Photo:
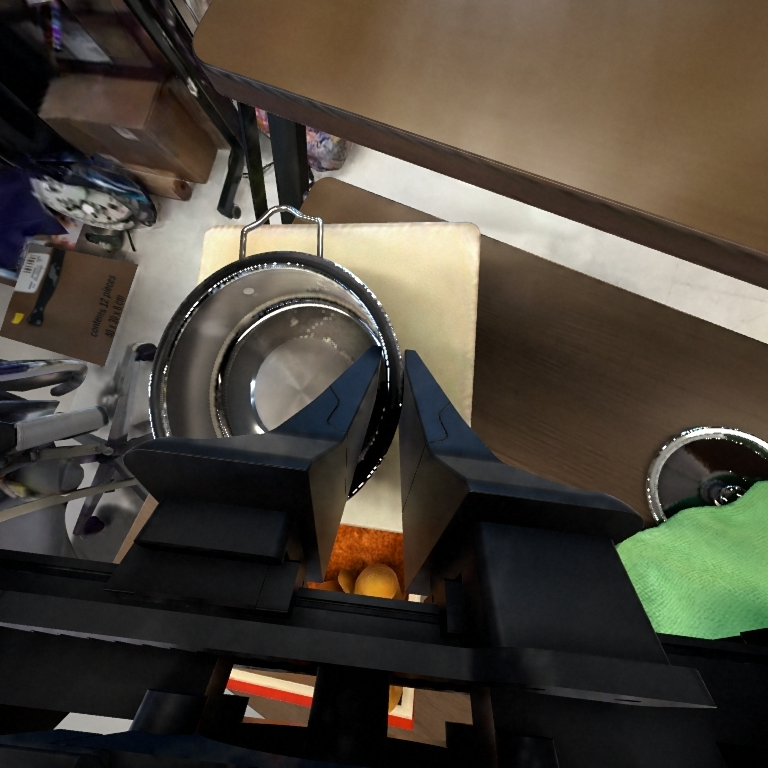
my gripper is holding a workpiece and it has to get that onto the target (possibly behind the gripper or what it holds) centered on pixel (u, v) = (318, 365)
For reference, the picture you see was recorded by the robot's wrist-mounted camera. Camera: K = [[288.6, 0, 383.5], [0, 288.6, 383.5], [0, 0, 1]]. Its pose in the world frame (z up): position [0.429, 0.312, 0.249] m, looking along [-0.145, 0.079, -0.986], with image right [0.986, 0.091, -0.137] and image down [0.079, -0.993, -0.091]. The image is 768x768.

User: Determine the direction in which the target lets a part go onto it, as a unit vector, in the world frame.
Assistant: [0.00, 0.00, -1.00]
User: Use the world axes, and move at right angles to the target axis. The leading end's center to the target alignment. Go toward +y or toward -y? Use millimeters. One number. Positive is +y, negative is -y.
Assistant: 13.1
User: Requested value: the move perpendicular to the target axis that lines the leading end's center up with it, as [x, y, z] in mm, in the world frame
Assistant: [2.4, 13.1, 0.0]
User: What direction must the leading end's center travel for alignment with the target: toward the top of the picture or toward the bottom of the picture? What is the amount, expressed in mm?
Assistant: 13.3 mm up
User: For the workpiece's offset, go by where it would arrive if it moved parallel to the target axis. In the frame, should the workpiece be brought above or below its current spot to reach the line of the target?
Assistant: Above
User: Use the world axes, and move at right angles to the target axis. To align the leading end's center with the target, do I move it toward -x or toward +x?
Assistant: +x
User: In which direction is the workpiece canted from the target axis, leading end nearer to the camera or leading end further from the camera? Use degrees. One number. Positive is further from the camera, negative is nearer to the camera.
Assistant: -3
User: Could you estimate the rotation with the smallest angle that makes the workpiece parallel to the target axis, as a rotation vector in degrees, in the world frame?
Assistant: [0, 3, 0]
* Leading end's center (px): (303, 390)
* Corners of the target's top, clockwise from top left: (202, 224), (482, 220), (465, 544), (164, 501)
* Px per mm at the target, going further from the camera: 1.9
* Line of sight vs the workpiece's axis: 27°
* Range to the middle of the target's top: 14.7 cm
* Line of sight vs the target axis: 22°
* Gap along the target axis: 9.6 mm
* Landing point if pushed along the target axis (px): (311, 391)
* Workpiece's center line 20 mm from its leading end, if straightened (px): (281, 386)
